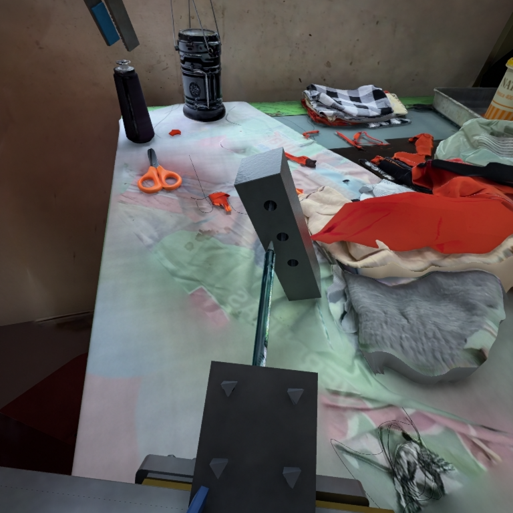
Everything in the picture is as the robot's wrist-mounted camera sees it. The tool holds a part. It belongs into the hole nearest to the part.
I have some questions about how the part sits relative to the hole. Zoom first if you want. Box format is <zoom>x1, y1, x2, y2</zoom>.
<zoom>220, 210, 320, 310</zoom>
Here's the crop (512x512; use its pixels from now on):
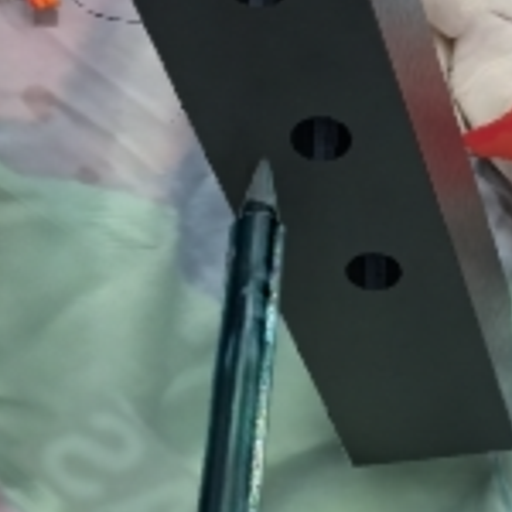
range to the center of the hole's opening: 24.0 cm
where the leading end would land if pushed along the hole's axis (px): (267, 131)
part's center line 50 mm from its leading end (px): (236, 430)
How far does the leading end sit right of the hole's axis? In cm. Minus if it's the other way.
-0.88
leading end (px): (265, 155)
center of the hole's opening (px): (321, 139)
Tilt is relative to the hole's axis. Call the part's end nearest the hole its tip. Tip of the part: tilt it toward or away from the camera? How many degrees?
Away, 8°
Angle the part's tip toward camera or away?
away
